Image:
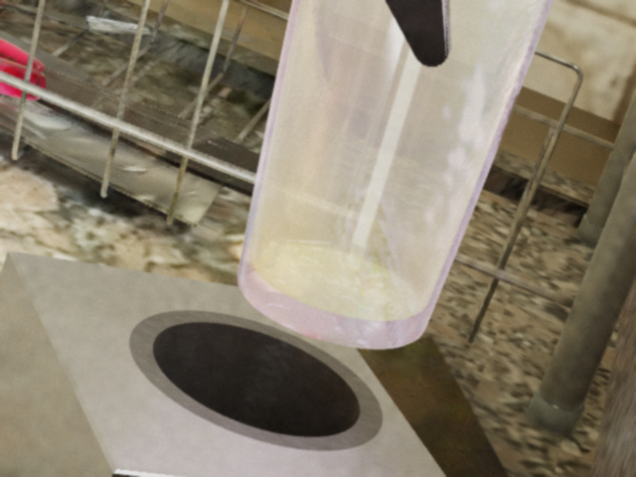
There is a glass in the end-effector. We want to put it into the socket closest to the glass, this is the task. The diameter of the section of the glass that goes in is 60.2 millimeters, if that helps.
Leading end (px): (329, 306)
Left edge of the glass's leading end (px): (237, 278)
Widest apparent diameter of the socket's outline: 218 px
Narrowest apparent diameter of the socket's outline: 92 px
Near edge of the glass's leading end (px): (317, 342)
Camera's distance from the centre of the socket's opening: 60.3 cm
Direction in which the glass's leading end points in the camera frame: [-0.26, 0.90, 0.34]
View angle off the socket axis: 65°
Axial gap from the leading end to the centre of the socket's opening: 25 mm
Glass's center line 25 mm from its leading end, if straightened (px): (359, 229)
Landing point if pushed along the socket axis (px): (300, 382)

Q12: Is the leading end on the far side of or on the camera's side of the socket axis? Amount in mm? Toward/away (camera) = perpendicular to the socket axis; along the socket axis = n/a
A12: 7 mm to the far side

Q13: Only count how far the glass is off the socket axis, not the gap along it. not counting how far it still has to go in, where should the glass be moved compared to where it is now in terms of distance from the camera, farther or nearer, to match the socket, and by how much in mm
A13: nearer, 7 mm

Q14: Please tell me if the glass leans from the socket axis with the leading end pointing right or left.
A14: Right

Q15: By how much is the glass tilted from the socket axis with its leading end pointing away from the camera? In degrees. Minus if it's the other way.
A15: 0

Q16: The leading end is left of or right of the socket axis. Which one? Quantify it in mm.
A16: 12 mm right
